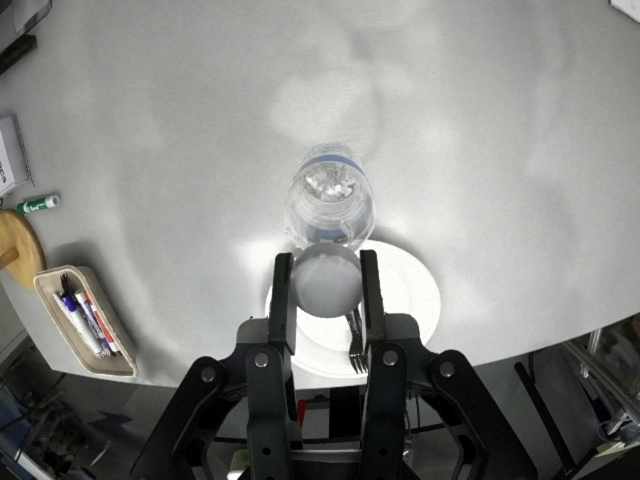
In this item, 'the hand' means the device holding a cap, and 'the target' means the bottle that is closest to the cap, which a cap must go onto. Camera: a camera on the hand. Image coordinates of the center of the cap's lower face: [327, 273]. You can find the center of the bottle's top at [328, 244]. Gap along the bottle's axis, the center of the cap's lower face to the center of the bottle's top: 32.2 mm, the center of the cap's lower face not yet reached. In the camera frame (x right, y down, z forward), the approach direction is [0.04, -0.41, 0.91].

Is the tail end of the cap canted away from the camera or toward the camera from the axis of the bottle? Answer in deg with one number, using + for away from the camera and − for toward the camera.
1

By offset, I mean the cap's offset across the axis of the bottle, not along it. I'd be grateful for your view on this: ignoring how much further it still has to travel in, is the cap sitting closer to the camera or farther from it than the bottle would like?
closer

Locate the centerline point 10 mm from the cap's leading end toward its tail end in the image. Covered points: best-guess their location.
[326, 286]

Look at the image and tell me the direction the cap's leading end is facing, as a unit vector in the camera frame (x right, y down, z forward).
[0.05, -0.42, 0.91]

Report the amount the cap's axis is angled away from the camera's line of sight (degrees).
31°

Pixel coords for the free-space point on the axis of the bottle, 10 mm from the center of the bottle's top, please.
[328, 253]

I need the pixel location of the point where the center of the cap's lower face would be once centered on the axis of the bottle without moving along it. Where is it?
[327, 276]

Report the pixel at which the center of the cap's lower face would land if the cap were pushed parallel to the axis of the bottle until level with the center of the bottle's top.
[328, 241]

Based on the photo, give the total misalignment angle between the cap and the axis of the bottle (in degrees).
1°
